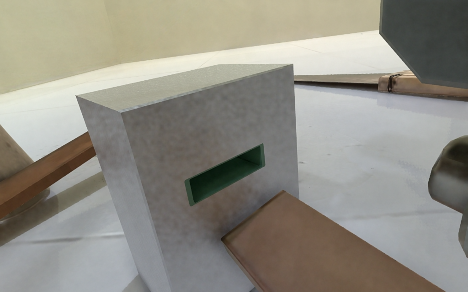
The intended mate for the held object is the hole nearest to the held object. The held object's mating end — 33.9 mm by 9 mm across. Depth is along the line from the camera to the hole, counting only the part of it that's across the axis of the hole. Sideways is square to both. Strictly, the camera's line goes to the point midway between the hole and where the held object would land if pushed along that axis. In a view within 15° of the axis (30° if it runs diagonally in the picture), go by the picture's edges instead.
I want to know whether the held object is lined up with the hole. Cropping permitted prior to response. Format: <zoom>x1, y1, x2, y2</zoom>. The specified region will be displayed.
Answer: <zoom>130, 32, 390, 292</zoom>
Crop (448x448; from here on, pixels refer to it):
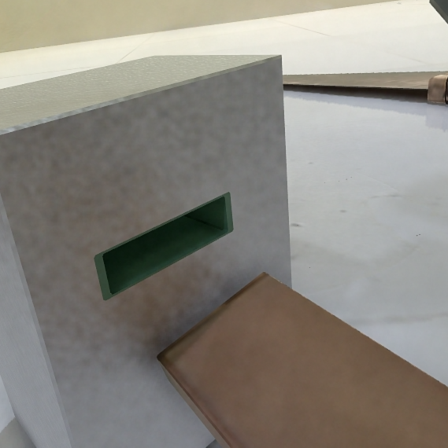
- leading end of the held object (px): [216, 322]

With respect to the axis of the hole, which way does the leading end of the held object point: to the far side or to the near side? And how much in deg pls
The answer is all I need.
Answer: 7° to the far side

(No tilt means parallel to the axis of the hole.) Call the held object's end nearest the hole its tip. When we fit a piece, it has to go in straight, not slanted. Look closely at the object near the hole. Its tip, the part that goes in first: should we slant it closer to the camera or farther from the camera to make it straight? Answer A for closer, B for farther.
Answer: A
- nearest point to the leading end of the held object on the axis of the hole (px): [184, 247]
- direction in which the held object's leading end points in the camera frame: [-0.50, -0.27, 0.82]

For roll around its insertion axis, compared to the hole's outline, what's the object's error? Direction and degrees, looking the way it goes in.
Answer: Counterclockwise 14°

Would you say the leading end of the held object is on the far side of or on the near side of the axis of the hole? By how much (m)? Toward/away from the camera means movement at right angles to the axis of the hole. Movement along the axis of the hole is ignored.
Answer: 0.022 m to the far side

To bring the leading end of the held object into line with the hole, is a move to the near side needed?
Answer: yes
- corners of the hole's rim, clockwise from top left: [102, 254], [224, 195], [228, 231], [111, 295]
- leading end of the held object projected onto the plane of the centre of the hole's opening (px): [204, 315]
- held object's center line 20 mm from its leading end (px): [270, 369]
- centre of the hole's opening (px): [172, 241]
